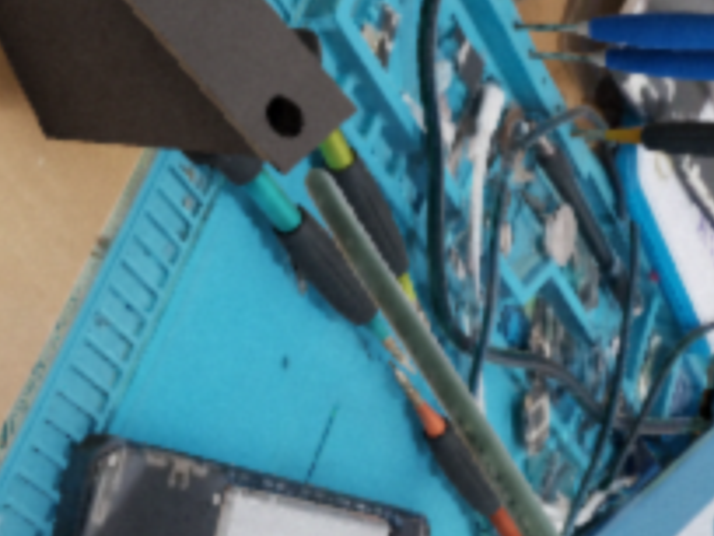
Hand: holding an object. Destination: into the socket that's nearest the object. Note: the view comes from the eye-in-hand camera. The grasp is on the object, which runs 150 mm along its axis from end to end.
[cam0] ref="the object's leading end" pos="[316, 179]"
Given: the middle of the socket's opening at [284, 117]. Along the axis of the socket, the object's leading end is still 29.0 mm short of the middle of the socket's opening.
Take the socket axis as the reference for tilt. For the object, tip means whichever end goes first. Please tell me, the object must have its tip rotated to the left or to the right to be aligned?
To the right.

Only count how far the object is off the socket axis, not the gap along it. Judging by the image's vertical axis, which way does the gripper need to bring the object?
Up

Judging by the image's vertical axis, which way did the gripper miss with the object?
Down

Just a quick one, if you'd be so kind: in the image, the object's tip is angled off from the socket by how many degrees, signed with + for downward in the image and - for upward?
-14°

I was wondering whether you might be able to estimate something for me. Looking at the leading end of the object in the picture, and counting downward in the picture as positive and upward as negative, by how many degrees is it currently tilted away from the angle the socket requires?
-14°
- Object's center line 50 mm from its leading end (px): [415, 340]
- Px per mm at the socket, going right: 5.6
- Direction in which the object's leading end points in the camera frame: [-0.25, -0.32, 0.91]
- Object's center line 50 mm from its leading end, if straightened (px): [408, 246]
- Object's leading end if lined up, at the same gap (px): [323, 139]
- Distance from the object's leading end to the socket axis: 6.2 mm
